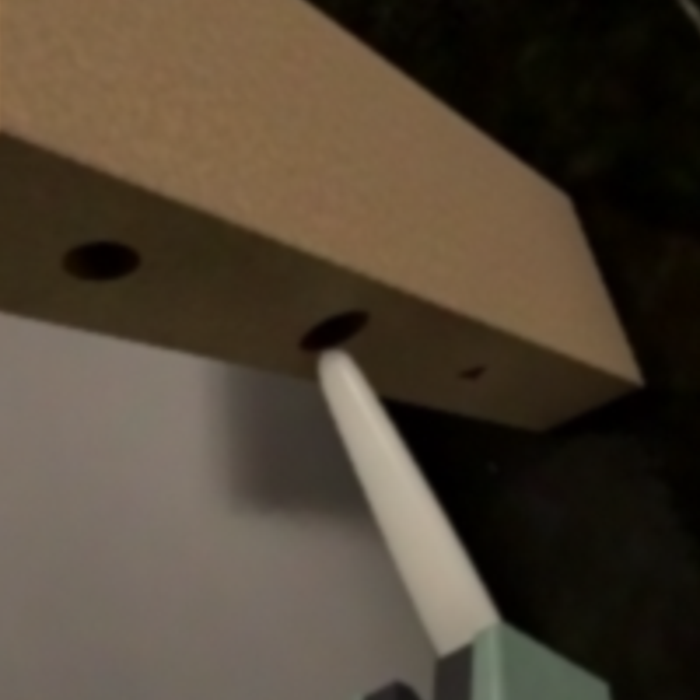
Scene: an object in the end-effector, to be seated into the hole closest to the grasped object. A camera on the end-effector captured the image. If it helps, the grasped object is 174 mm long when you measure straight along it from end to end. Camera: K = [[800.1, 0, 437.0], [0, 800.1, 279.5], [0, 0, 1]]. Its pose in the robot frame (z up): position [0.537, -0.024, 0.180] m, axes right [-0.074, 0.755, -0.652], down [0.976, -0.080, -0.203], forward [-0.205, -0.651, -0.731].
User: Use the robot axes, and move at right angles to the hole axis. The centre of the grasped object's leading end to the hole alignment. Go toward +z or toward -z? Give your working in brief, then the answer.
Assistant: Move to the right ≈ 1.7 mm, along [-0.30, 0.65, -0.70]
Move further from the camera ≈ -4.6 mm, along [0.29, -0.63, -0.72]
z: 1.7 × -0.7 + -4.6 × -0.72 = 2.1 mm
Answer: +z

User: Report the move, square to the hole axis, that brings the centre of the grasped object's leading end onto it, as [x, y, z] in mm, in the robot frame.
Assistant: [-1.9, 4.0, 2.1]

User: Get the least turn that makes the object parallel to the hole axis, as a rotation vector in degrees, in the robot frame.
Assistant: [8, -17, -1]

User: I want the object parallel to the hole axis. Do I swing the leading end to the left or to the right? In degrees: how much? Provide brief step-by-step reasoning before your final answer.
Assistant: Leading end at [327, 351]
30 mm back along its center line: [412, 523]
If it were straight, that would be at [365, 537]
The difference has a component of 49.3 px to the right
At about 6.77 px/mm, that's 49.3 / 6.77 = 7.3 mm
Its rear end leans asin(7.3 / 30) = 14° that way, so its leading end points to the left
Answer: 14 degrees right

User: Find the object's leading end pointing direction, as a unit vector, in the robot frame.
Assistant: [-0.85, -0.42, 0.33]

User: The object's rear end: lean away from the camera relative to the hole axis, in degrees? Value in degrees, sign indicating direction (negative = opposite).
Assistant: +13

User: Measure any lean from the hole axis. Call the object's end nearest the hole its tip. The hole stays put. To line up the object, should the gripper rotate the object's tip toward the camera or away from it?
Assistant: Rotate the tip 13° away from the camera.

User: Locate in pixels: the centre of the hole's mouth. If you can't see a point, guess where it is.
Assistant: [333, 331]

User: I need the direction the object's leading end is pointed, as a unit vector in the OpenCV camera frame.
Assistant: [-0.46, -0.86, 0.21]

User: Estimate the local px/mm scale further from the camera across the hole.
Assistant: 2.8

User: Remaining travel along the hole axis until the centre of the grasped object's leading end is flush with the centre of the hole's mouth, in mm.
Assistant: 1.0 mm

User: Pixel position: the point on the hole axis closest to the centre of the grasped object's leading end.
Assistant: [335, 337]

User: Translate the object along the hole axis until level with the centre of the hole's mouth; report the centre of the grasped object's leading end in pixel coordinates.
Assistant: [325, 346]
